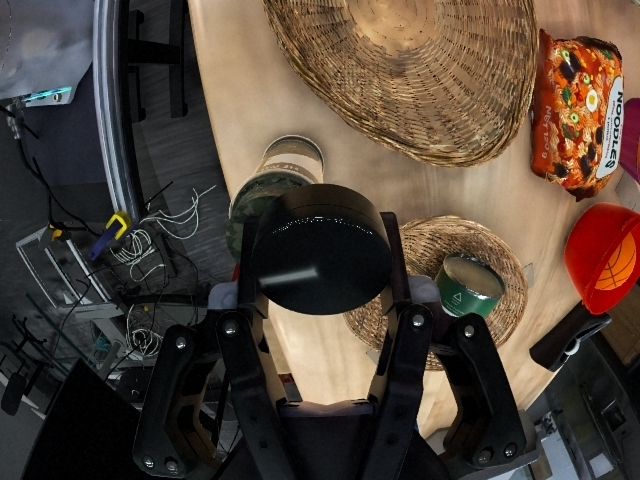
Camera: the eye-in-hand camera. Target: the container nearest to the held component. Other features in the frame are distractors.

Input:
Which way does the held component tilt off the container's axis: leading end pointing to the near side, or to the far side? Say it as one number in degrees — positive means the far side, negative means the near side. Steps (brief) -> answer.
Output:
Leading end at [321, 239]
10 mm back along its center line: [321, 256]
If it were straight, that would be at [321, 253]
The difference has a component of 3.6 px to the far side
At about 2.3 px/mm, that's 3.6 / 2.3 = 1.6 mm
Its rear end leans asin(1.6 / 10) = 9° that way, so its leading end points to the near side
Final answer: -9
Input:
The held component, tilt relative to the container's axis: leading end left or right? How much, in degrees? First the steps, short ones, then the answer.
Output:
Leading end at [321, 239]
10 mm back along its center line: [321, 256]
If it were straight, that would be at [321, 253]
The difference has a component of 0.3 px right
At about 2.73 px/mm, that's 0.3 / 2.73 = 0.1 mm
Its rear end leans asin(0.1 / 10) = 1° that way, so its leading end points left
Final answer: left, 1°
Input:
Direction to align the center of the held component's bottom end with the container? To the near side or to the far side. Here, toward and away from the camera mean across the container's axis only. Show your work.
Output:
Leading end at [321, 239], container at [273, 241]
Gap along the axis ≈ 5.5 mm
Pushed straight on, it lands at [321, 232]
Its miss has a component of 14.8 px to the near side
Scale that way ≈ 2.09 px/mm
Offset = 14.8 / 2.09 = 7.1 mm
Final answer: far side
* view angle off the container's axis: 32°
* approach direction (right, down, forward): [-0.01, -0.51, 0.86]
